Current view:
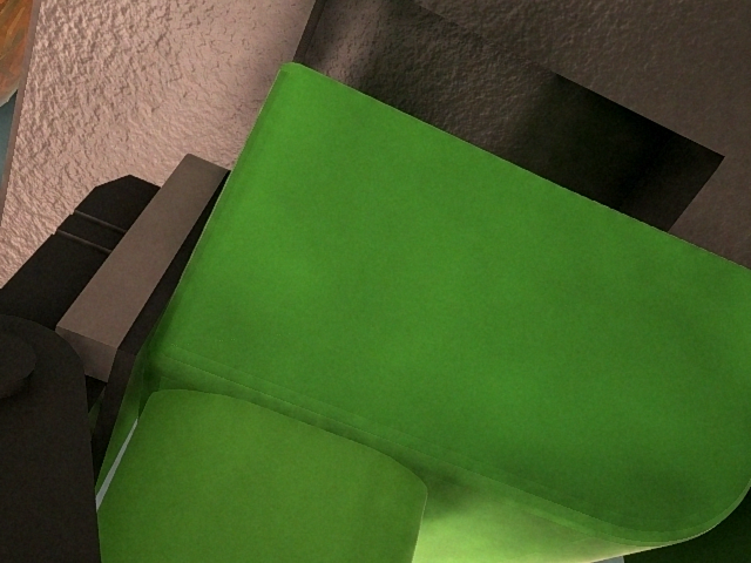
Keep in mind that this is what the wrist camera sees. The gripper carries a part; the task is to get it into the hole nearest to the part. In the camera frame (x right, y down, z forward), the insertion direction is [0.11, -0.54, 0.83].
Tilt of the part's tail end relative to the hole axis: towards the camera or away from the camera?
Away
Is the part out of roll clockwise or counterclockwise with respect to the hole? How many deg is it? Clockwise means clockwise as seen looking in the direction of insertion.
Counterclockwise, 1°
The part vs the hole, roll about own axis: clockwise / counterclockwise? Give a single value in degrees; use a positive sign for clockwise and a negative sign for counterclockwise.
-1
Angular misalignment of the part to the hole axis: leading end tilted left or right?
Right
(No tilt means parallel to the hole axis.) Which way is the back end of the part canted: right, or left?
It's canted left.
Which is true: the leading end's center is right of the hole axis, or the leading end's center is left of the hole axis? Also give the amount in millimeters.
Right, 1 mm
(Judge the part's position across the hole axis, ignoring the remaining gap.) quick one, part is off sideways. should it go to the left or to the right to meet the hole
to the left
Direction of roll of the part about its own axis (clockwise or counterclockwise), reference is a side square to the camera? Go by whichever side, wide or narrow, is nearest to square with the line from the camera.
Clockwise
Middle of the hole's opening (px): (436, 236)
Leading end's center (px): (438, 285)
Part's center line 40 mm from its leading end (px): (367, 552)
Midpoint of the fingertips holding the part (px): (442, 331)
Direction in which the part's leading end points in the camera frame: [0.26, -0.82, 0.51]
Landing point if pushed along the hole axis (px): (442, 235)
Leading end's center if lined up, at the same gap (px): (431, 286)
